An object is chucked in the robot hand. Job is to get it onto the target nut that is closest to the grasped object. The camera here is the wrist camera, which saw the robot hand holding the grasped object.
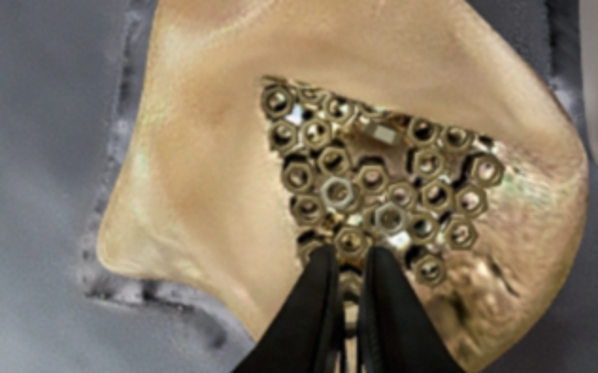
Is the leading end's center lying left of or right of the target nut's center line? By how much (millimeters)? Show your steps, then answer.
Leading end at [349, 308], target nut at [351, 243]
Gap along the axis ≈ 34.7 mm
Pushed straight on, it lands at [350, 252]
Its miss has a component of 0.0 px left
Scale that way ≈ 3.95 px/mm
Offset = 0.0 / 3.95 = 0.0 mm
Answer: 0.0 mm
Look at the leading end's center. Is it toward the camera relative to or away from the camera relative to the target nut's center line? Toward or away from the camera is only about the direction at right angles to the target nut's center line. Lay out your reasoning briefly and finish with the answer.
Leading end at [349, 308], target nut at [351, 243]
Gap along the axis ≈ 34.7 mm
Pushed straight on, it lands at [350, 252]
Its miss has a component of 9.1 px away from the camera
Scale that way ≈ 3.92 px/mm
Offset = 9.1 / 3.92 = 2.3 mm
Answer: Away
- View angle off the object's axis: 19°
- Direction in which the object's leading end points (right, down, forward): [0.04, 0.04, 1.00]
